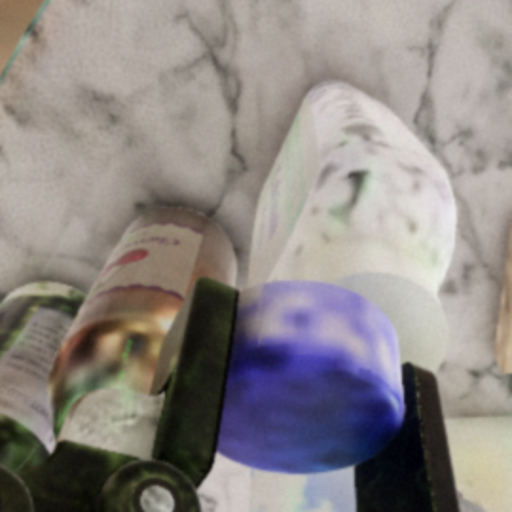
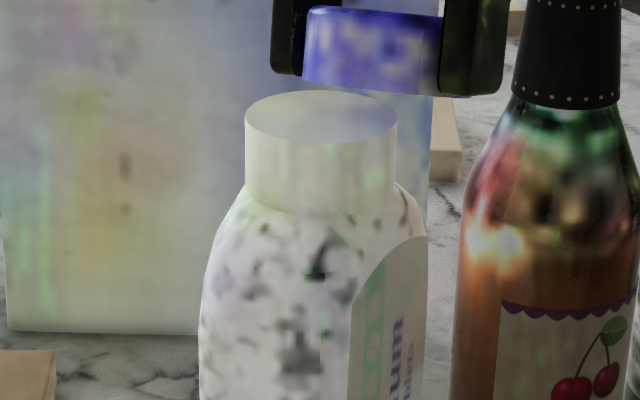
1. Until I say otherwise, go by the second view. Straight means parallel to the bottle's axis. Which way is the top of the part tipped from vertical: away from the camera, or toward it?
away

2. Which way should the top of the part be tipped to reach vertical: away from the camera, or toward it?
toward

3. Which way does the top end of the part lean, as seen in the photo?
Right

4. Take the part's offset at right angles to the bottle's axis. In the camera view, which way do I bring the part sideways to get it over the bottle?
To the left

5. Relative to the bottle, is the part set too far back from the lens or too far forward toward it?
Too far forward toward the lens, 4.7 mm.

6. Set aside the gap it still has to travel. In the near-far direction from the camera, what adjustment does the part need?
Move it farther from the camera.
